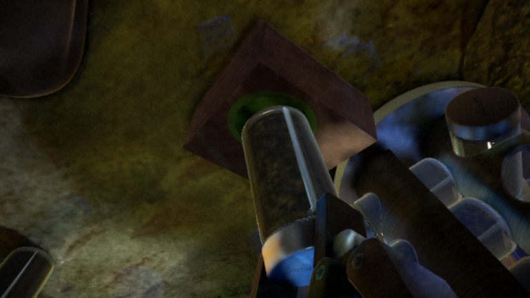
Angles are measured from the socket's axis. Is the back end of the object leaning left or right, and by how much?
Right, 15°

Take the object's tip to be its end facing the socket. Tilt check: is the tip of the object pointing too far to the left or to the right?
left

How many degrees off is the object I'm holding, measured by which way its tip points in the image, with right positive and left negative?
-15°

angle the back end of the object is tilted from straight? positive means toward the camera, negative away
+4°

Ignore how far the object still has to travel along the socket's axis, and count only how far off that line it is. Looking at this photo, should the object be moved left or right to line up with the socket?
It should be moved left.

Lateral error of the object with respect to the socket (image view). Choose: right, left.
Right

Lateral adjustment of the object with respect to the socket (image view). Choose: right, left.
Left

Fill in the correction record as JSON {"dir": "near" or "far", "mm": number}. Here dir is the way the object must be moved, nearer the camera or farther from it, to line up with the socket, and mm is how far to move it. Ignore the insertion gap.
{"dir": "far", "mm": 3.1}

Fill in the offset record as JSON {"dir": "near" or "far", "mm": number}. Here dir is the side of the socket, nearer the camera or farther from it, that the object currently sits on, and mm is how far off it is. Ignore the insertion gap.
{"dir": "near", "mm": 3.1}

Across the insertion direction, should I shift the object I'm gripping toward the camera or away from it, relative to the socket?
I should shift it away from the camera.
